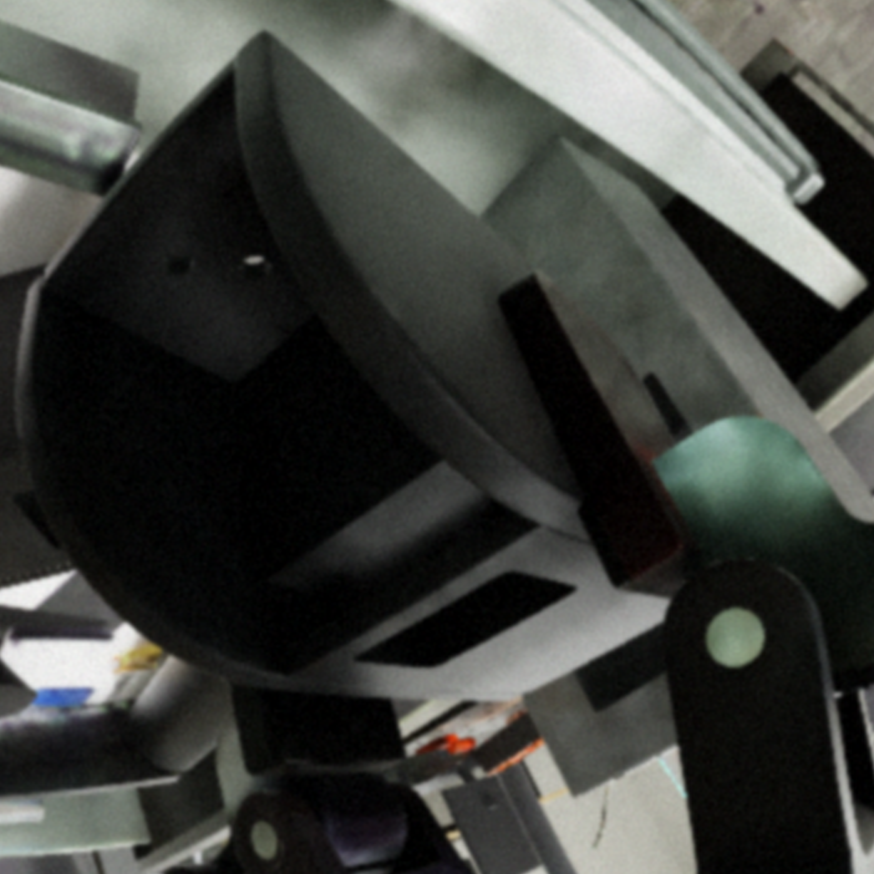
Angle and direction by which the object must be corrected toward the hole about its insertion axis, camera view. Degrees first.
2° counterclockwise
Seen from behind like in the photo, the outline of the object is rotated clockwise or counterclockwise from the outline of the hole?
clockwise
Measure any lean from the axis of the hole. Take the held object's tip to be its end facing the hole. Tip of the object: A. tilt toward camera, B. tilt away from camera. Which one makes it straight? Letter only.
A
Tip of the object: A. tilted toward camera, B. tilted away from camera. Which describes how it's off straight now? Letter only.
B
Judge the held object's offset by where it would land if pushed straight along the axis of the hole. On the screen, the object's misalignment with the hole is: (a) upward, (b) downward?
(a) upward
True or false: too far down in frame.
False
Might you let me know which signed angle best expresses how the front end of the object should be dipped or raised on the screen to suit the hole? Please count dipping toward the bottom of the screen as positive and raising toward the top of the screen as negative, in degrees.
-11°
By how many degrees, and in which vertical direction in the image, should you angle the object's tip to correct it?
11° up
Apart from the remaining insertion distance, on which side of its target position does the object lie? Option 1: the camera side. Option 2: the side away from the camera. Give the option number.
1
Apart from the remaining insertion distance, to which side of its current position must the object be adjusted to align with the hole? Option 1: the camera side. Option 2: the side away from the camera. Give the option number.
2
